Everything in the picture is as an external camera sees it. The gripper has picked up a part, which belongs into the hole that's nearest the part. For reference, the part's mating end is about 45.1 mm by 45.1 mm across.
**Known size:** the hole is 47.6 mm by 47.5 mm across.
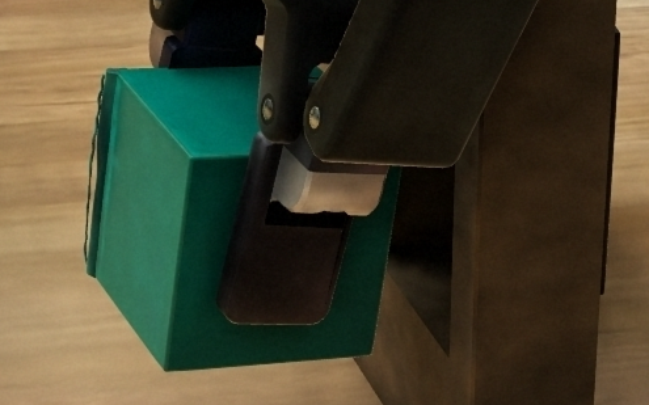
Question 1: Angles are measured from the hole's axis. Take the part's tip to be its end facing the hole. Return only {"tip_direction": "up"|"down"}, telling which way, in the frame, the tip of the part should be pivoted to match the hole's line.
{"tip_direction": "up"}
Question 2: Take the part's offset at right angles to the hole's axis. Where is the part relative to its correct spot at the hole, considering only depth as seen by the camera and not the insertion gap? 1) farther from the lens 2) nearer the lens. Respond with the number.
1
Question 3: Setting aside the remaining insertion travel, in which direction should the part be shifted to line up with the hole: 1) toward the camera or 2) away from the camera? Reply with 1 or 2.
1
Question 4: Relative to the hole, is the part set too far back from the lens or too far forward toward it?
Too far back from the lens, 2 mm.
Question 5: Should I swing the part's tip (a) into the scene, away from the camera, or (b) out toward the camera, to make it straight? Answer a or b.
b
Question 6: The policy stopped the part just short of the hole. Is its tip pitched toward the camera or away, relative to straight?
Its tip is pitched away from the camera.
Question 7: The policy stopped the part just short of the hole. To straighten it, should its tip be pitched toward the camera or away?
Its tip should be pitched toward the camera.
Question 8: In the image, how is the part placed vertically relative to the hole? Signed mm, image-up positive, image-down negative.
+1 mm
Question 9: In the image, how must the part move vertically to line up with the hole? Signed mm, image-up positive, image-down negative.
-1 mm
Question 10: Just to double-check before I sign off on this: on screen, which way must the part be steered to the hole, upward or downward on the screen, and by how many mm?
Downward, 1 mm
